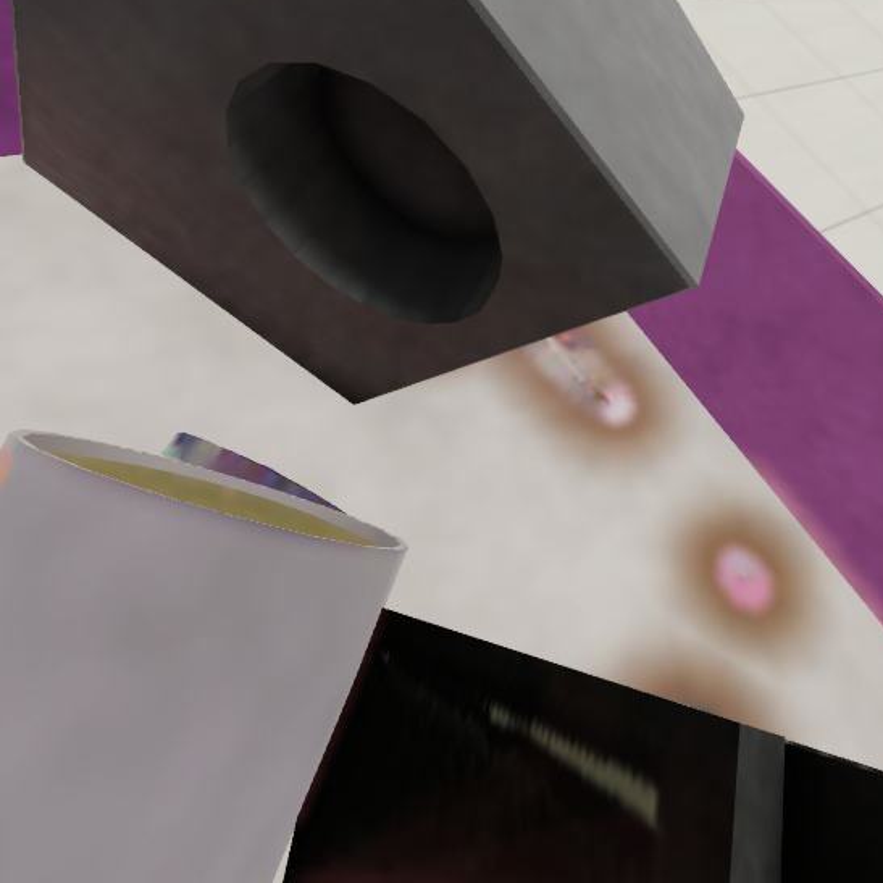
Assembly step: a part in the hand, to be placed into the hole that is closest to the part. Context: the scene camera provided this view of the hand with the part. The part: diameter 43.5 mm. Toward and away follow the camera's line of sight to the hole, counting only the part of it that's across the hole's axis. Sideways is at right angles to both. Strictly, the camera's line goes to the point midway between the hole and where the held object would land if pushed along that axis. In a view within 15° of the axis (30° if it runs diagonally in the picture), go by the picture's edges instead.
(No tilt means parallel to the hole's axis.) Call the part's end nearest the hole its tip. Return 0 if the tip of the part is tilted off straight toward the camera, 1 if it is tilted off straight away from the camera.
0

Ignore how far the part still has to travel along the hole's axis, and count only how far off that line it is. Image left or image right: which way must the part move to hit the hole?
Image left

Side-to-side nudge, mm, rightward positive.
-9.2 mm

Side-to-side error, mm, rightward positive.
9.2 mm

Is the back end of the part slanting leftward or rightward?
It slants rightward.

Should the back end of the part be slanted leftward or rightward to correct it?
It should be slanted leftward.
